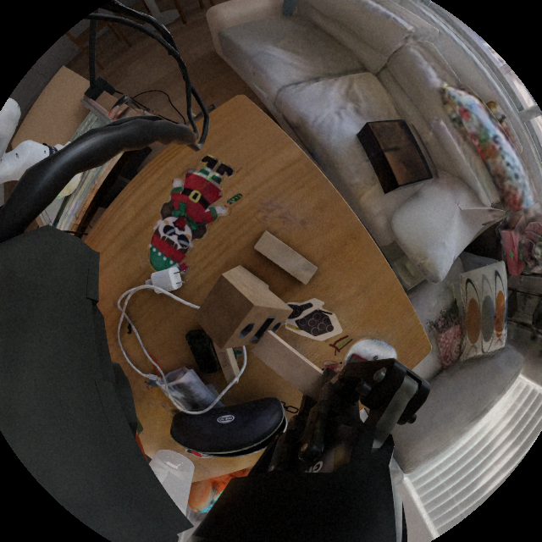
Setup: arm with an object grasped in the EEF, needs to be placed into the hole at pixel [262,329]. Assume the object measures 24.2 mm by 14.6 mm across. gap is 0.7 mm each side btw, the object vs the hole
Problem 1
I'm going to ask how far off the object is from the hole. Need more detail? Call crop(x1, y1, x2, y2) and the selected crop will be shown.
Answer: crop(240, 290, 370, 420)
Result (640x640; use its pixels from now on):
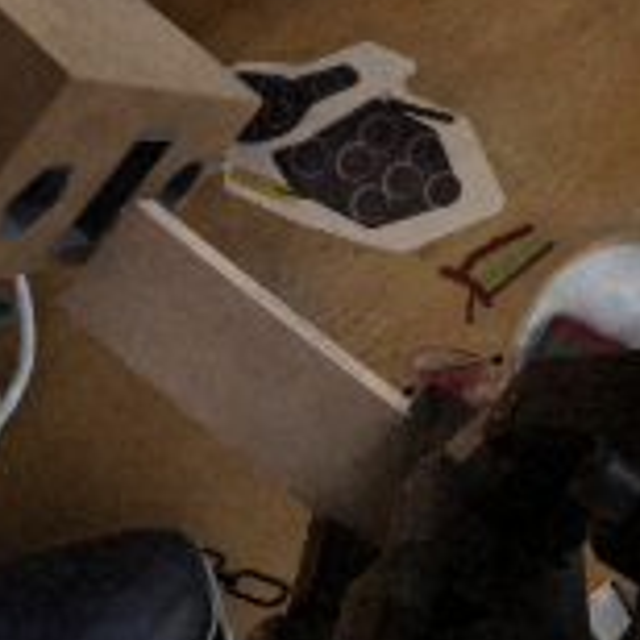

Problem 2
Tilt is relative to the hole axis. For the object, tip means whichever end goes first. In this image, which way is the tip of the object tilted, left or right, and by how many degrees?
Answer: Left, 3 degrees

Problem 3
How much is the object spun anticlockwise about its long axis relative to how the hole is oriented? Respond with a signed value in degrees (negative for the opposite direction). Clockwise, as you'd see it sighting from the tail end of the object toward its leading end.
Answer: -8

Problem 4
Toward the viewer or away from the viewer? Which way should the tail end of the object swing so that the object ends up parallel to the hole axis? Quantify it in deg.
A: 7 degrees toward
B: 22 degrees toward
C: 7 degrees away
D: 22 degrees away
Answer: A

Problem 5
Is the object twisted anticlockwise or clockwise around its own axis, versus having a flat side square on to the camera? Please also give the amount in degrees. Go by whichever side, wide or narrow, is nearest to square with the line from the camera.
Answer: Anticlockwise, 12 degrees

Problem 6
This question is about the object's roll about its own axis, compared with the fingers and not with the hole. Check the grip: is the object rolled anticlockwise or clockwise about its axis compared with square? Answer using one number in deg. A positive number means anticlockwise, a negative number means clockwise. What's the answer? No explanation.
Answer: -11

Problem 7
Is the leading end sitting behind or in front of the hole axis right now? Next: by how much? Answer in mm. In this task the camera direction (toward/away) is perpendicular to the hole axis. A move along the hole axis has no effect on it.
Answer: Hard to tell from this view: probably between 3 mm behind and 14 mm behind. A closer look or another angle would help.

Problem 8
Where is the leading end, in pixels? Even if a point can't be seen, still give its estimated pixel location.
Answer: (104, 249)

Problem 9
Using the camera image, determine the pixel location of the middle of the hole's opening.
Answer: (114, 195)

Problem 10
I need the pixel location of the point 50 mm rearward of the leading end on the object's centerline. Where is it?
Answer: (316, 421)

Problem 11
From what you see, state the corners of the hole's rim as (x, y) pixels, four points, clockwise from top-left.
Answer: (137, 140), (173, 141), (94, 243), (52, 250)

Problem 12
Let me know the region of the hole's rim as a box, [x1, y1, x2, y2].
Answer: [52, 140, 173, 250]

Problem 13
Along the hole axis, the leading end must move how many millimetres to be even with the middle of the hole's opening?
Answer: 4 mm

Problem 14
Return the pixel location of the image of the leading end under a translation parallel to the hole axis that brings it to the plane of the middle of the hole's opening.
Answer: (89, 234)
